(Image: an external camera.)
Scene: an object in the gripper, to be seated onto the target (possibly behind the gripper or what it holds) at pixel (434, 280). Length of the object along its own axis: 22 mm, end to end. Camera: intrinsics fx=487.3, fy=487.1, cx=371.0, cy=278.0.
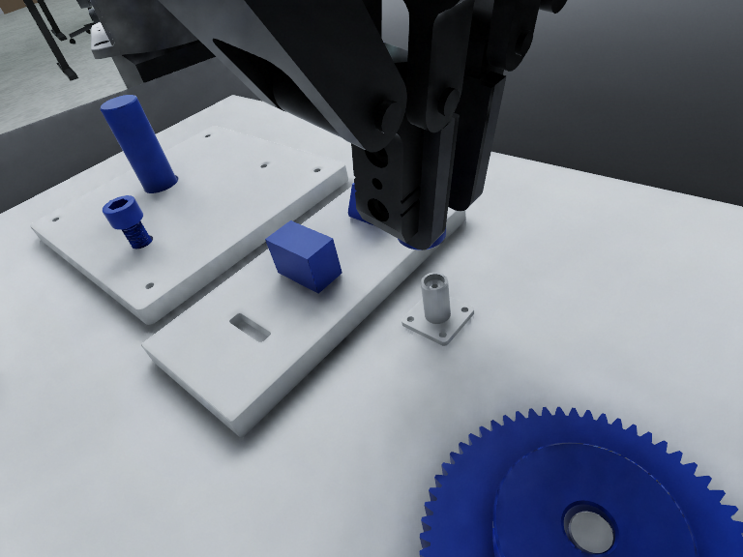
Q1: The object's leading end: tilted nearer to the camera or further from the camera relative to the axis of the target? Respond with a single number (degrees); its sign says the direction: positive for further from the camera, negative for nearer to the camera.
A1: 4
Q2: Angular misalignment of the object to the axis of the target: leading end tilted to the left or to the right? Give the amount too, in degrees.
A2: left, 3°
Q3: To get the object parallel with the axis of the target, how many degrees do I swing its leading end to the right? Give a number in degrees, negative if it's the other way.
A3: 3
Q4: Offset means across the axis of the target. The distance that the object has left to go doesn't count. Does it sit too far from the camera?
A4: Yes.
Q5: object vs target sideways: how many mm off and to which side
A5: 2.3 mm, left
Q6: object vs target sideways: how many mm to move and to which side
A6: 2.3 mm, right
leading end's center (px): (421, 234)
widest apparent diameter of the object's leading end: 50 px
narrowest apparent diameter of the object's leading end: 33 px
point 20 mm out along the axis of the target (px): (428, 227)
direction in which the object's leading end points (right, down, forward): [0.11, 0.68, 0.72]
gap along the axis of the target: 13.2 mm
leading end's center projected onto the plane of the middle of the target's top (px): (425, 267)
